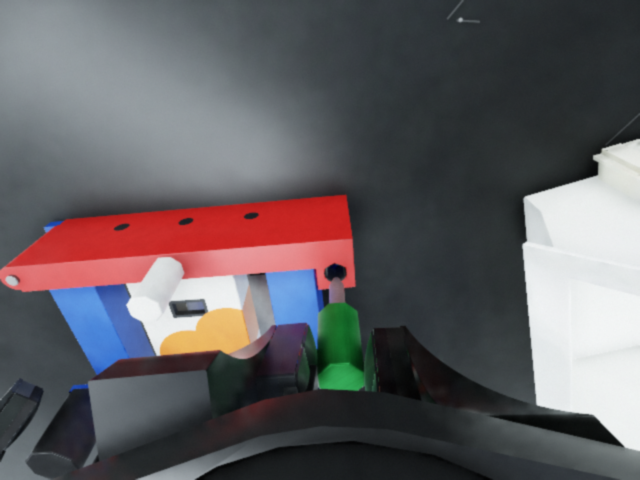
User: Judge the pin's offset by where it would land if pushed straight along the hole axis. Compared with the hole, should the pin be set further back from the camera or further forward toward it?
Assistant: Further forward

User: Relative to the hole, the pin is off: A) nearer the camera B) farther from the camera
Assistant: B

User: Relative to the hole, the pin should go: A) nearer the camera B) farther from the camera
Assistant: A

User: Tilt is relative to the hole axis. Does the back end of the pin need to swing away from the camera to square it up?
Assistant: Yes

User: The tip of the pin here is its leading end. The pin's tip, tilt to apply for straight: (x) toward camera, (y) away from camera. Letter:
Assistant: x

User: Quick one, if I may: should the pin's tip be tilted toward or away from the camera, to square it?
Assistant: Toward
